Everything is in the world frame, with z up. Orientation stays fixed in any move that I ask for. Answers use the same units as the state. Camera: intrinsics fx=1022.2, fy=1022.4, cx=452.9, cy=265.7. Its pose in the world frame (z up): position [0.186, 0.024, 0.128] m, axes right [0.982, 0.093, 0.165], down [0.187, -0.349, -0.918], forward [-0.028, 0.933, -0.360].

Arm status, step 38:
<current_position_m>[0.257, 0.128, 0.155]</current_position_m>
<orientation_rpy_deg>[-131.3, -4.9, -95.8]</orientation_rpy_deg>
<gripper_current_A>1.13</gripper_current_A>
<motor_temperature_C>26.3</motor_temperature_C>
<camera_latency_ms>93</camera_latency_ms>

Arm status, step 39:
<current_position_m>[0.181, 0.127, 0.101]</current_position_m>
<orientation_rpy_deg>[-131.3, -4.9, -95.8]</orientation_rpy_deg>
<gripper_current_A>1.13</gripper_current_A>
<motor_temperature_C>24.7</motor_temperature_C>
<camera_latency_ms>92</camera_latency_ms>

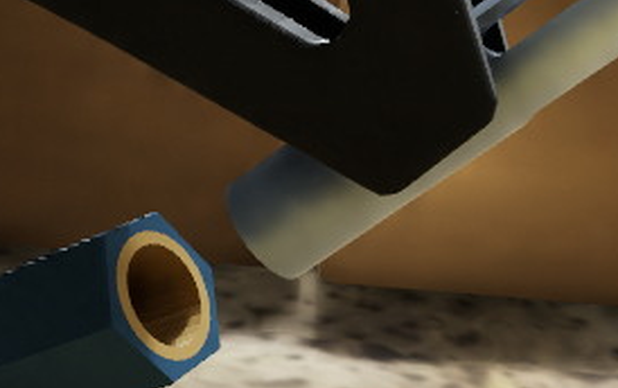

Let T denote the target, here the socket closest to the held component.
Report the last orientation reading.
[-131.3, -4.9, -95.8]
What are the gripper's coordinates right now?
[0.181, 0.127, 0.101]
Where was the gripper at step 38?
[0.257, 0.128, 0.155]
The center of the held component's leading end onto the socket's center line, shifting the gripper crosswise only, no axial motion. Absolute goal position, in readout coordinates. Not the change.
[0.184, 0.132, 0.098]
